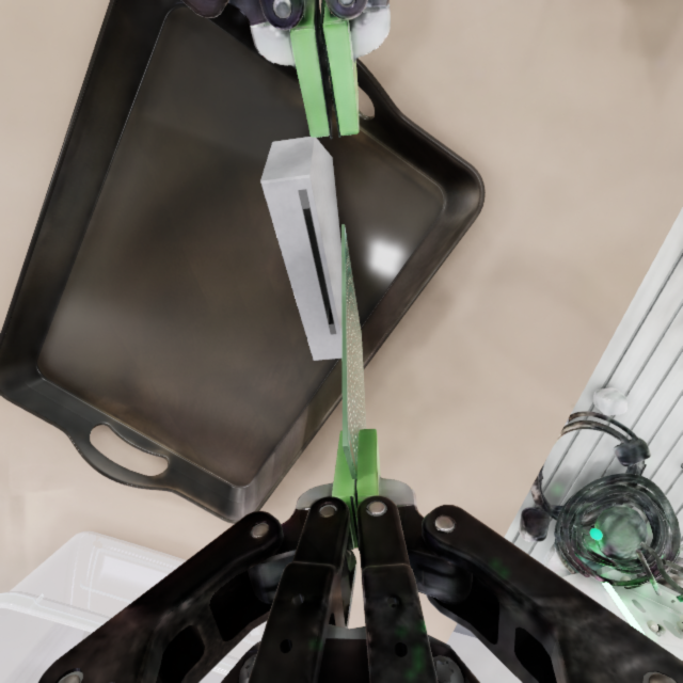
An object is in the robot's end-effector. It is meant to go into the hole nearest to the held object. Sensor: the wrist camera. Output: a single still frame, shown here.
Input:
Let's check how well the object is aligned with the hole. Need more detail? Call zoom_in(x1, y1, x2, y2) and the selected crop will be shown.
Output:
zoom_in(170, 110, 530, 470)
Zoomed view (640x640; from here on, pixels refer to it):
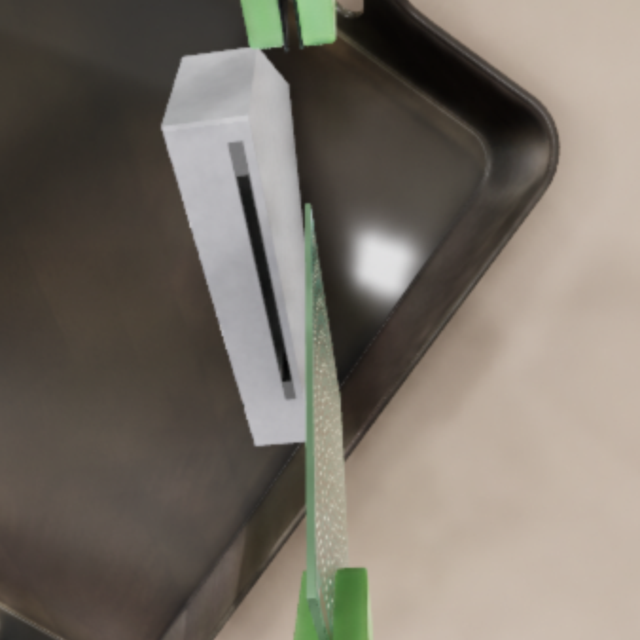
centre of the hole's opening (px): (267, 292)
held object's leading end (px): (324, 314)
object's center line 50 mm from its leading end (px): (329, 431)
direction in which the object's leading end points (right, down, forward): [0.00, -0.73, 0.68]
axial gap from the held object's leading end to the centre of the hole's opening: 5.2 mm
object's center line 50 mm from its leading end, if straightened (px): (328, 433)
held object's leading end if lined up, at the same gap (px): (267, 303)
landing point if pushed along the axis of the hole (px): (324, 304)
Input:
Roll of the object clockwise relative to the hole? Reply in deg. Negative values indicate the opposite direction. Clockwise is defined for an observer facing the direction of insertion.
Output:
-0.7
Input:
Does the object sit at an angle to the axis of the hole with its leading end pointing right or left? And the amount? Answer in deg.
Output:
left, 0.1°
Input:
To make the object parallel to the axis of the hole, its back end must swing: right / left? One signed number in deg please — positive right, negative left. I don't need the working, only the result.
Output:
-0.1
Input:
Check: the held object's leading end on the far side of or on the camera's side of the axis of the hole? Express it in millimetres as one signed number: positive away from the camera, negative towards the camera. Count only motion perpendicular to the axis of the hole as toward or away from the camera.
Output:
4.4
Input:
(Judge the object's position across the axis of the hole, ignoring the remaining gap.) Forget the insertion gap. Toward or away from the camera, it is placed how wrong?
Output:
Too far away from the camera
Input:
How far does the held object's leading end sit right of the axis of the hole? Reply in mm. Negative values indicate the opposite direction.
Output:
18.6
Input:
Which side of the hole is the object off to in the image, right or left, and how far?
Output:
Right, 18.6 mm
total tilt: 0.9°
